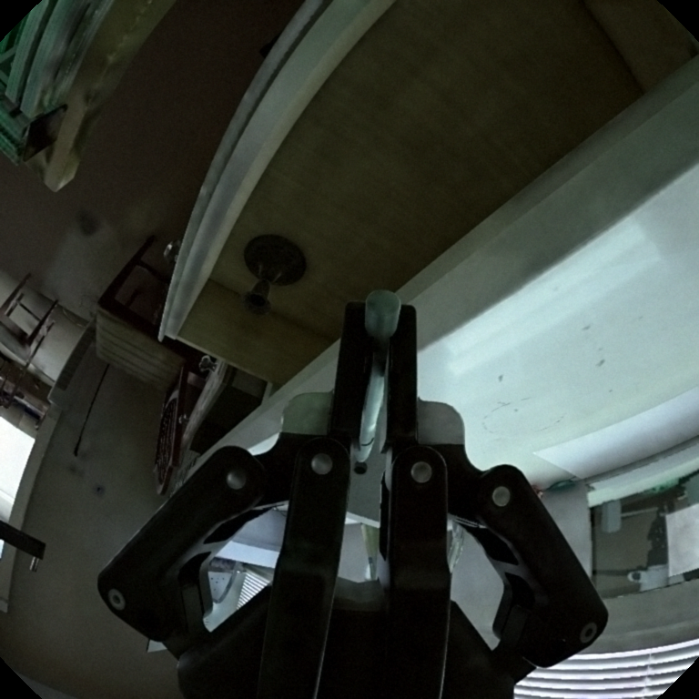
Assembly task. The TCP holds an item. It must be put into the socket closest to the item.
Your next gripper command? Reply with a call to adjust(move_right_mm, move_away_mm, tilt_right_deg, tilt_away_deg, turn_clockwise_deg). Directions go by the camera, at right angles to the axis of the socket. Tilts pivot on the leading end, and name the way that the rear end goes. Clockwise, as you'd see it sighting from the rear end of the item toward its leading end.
adjust(0.6, -2.8, 0, 4, 0)

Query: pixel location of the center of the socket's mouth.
(360, 467)

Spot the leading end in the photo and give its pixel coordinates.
(361, 457)

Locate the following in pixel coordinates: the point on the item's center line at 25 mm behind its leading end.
(362, 448)

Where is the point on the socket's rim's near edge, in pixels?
(359, 474)

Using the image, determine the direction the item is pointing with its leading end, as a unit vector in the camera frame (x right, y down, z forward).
[0.00, 0.53, 0.85]

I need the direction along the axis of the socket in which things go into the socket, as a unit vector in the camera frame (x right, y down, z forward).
[-0.01, 0.59, 0.81]

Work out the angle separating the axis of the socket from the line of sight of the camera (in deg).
15

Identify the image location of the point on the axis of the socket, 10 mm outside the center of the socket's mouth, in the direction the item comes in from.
(360, 463)

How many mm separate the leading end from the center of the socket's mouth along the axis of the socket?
Unclear at this size: about 9 to 34 mm. A closer look would settle it.

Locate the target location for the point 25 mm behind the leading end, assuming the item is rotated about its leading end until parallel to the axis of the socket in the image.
(363, 445)

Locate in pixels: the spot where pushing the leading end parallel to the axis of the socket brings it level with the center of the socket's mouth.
(360, 463)
